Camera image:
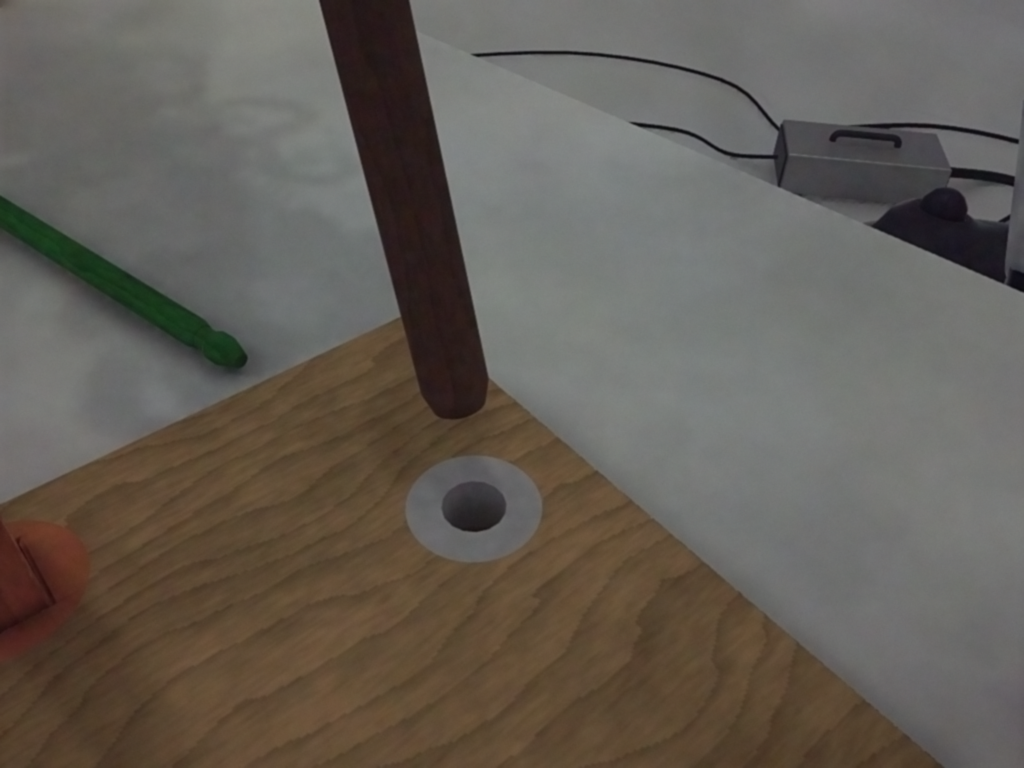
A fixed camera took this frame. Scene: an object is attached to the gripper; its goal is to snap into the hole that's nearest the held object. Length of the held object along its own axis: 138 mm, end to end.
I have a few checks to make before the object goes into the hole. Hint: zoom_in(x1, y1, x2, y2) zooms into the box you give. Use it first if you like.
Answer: zoom_in(260, 130, 750, 620)
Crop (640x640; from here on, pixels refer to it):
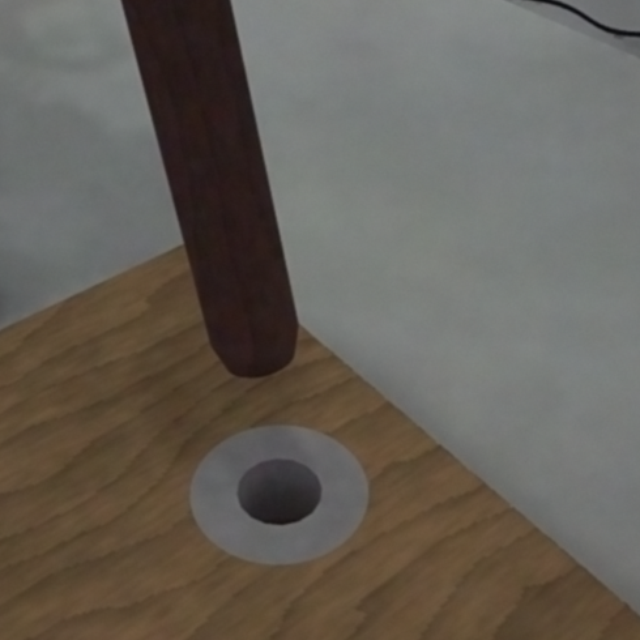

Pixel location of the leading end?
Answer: (260, 359)

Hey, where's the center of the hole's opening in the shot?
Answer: (279, 491)

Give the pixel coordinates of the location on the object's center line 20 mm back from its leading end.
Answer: (226, 214)

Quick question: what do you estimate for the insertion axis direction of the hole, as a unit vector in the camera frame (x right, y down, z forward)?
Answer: [-0.02, 0.73, 0.68]

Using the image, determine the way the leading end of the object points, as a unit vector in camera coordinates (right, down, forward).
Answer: [0.16, 0.84, 0.52]

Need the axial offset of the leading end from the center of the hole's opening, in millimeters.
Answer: 22.9

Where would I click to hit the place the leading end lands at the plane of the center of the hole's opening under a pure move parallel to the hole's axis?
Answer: (263, 480)

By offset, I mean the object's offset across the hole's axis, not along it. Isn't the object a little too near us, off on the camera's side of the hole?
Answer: No

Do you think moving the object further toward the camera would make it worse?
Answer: No

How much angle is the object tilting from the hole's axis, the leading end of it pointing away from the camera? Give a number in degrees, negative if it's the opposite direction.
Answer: -12

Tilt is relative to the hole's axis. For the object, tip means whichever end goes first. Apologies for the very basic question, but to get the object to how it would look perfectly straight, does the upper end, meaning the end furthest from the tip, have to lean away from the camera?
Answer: No

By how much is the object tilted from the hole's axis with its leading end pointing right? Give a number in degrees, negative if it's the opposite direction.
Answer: 10

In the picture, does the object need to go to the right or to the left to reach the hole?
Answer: It needs to go to the right.

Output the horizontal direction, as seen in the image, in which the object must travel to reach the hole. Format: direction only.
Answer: right
